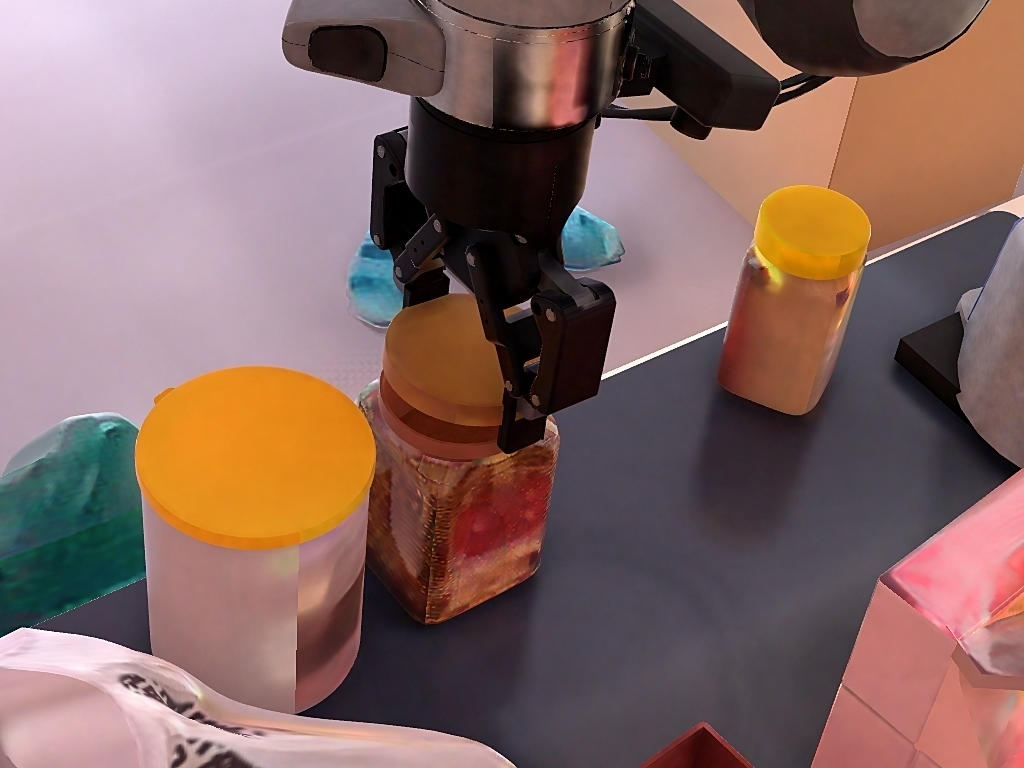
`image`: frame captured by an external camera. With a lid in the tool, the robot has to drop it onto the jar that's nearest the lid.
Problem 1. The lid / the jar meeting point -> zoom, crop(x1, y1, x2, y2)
crop(280, 230, 630, 580)
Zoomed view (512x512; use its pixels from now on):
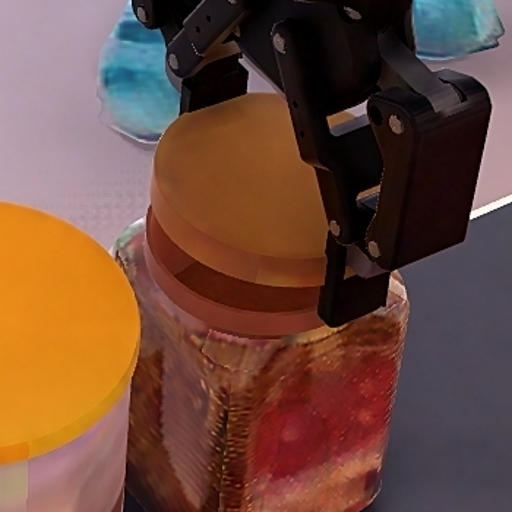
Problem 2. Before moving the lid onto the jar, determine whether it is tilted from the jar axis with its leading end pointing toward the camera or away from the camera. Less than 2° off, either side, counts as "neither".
toward
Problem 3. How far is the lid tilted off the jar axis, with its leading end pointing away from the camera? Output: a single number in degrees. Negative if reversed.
-4
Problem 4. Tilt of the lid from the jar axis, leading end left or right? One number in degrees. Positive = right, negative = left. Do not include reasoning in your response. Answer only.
-2
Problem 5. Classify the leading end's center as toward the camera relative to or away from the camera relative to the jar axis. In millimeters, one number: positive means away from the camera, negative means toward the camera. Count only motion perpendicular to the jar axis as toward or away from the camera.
-3.7
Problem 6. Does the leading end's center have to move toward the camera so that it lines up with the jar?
no
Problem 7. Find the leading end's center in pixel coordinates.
[277, 199]
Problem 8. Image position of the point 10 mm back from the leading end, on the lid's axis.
[281, 175]
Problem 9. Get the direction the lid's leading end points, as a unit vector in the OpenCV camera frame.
[-0.14, 0.75, 0.65]
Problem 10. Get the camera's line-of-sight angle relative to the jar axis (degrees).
46
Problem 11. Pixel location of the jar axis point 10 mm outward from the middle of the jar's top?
[266, 207]
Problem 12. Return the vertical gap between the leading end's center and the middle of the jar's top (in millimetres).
17.3
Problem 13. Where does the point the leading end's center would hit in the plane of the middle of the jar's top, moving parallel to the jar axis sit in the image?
[273, 239]
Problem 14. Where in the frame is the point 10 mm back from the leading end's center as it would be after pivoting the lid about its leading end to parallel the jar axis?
[280, 176]
